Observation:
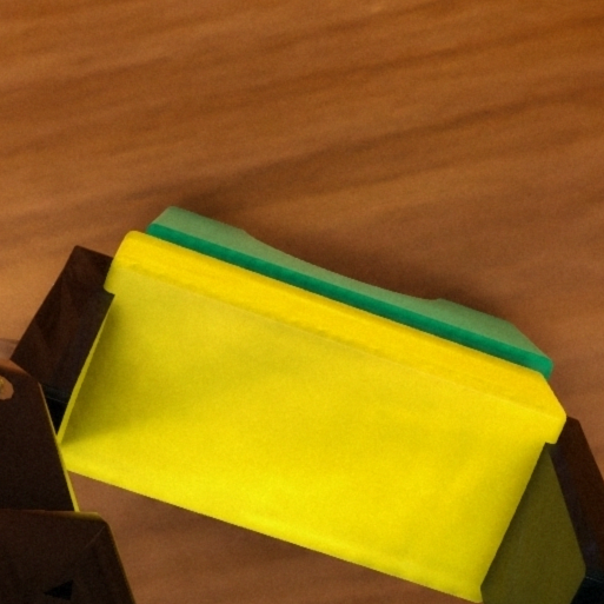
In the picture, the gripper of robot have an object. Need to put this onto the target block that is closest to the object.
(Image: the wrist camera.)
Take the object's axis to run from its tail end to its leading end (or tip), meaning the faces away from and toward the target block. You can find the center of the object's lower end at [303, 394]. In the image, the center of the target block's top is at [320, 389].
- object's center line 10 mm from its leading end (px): [306, 424]
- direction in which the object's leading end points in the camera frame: [-0.03, -0.22, 0.98]
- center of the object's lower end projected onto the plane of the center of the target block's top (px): [303, 388]
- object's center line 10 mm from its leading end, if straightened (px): [305, 413]

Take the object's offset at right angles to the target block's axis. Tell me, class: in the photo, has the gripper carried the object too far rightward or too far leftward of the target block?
It has carried it too far leftward.

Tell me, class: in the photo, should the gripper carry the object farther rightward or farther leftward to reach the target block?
It should carry it farther rightward.

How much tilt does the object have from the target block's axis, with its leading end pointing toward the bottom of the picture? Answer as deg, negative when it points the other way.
-8

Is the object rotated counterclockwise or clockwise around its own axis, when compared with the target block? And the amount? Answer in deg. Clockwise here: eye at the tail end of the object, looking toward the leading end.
1° clockwise

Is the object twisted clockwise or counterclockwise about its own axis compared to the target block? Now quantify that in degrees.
1° clockwise
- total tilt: 8°
